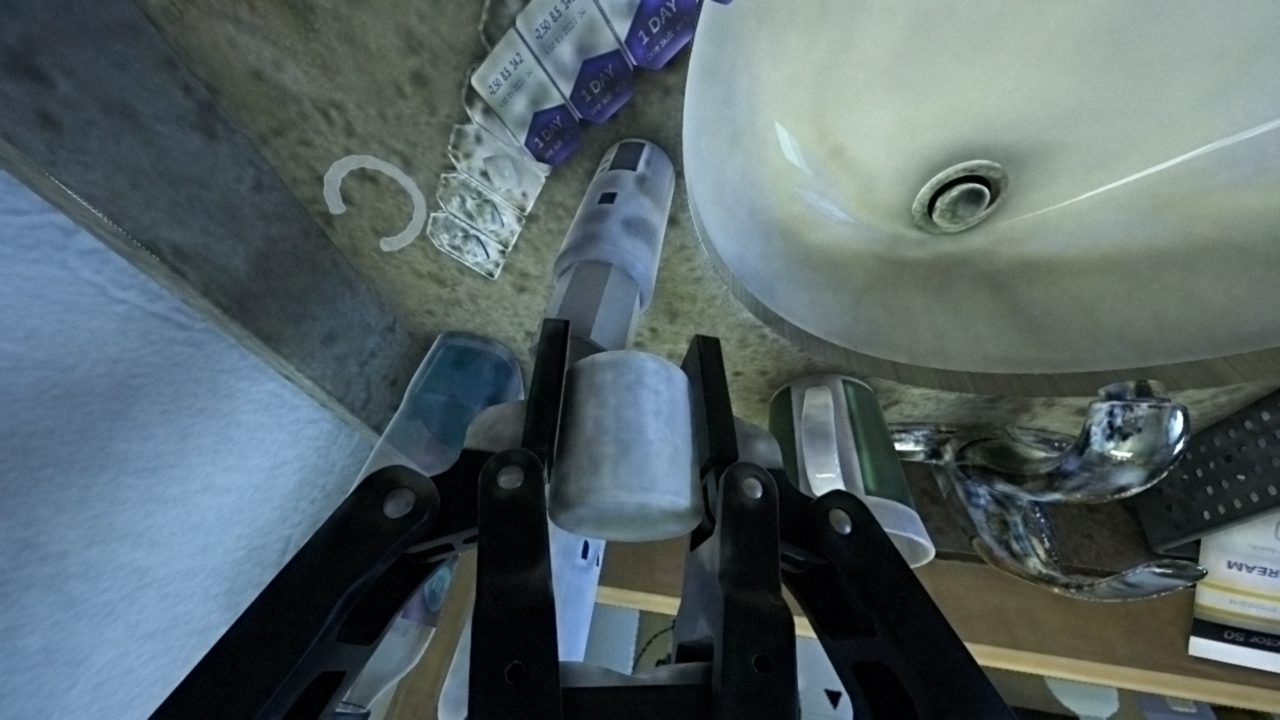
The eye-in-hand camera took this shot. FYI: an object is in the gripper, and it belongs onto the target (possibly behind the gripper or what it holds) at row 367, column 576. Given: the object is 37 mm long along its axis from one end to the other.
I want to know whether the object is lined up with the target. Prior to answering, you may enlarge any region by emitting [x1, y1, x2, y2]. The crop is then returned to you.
[410, 290, 730, 610]
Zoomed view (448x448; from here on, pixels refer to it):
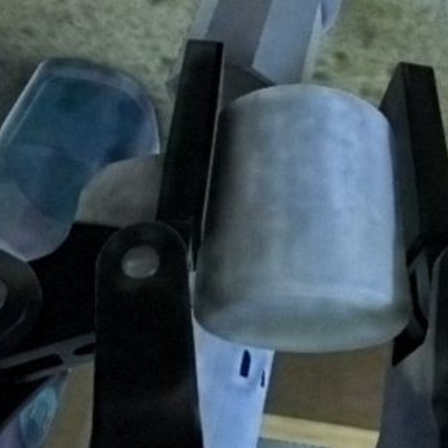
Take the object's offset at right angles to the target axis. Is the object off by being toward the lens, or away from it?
Toward the lens, 8 mm.
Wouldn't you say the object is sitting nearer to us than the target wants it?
Yes
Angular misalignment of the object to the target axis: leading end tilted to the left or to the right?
Left
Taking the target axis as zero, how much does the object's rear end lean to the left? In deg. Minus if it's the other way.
-8.7
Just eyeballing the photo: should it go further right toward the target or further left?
It should go further left.
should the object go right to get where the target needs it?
no
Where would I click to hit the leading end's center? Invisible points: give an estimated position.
(303, 134)
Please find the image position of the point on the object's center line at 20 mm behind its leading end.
(300, 230)
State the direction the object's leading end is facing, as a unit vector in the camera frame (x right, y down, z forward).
[0.00, -0.79, 0.61]
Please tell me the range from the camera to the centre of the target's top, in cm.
12.2 cm
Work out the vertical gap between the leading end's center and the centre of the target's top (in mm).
8
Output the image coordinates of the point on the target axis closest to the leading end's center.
(223, 137)
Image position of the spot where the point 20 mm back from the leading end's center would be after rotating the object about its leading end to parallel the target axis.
(283, 227)
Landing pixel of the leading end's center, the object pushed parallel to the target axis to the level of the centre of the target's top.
(309, 104)
